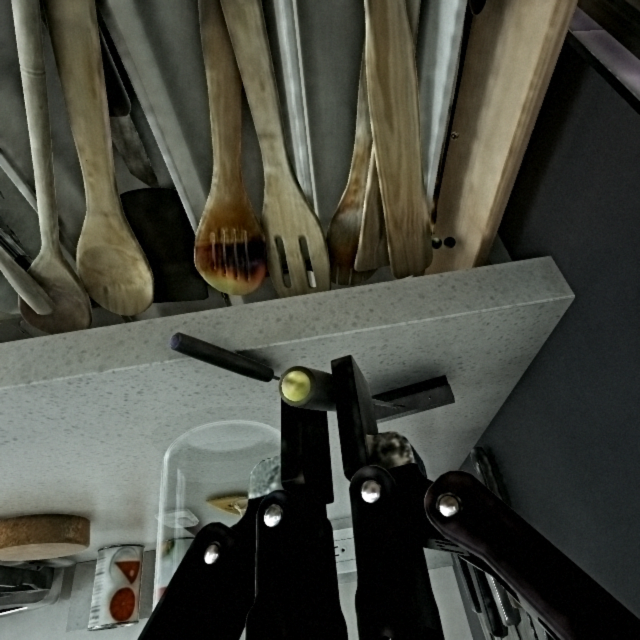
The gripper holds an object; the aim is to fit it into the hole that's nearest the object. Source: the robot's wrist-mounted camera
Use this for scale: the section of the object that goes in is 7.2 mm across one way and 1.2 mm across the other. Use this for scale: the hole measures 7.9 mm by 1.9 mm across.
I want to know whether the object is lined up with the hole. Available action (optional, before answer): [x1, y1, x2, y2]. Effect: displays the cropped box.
[350, 360, 450, 460]
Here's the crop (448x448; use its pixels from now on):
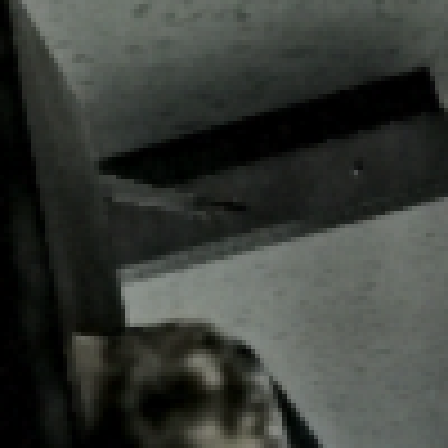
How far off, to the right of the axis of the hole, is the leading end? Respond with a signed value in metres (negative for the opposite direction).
+0.0027
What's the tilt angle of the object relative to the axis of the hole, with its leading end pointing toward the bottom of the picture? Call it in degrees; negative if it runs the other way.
-3
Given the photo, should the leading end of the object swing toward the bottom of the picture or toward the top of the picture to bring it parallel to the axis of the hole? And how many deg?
Down, 3°
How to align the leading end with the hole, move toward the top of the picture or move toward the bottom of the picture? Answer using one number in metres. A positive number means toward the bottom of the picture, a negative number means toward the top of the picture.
-0.0007
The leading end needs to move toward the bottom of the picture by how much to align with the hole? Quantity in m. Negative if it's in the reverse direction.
-0.0007
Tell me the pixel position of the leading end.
[227, 211]
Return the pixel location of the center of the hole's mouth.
[213, 208]
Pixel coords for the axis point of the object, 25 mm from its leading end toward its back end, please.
[207, 207]
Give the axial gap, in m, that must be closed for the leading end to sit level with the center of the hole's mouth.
Unclear when looking along the axis: about 0.0000 to 0.0070 m. A side view would settle it.
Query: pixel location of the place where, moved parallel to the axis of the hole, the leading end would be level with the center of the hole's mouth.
[229, 212]
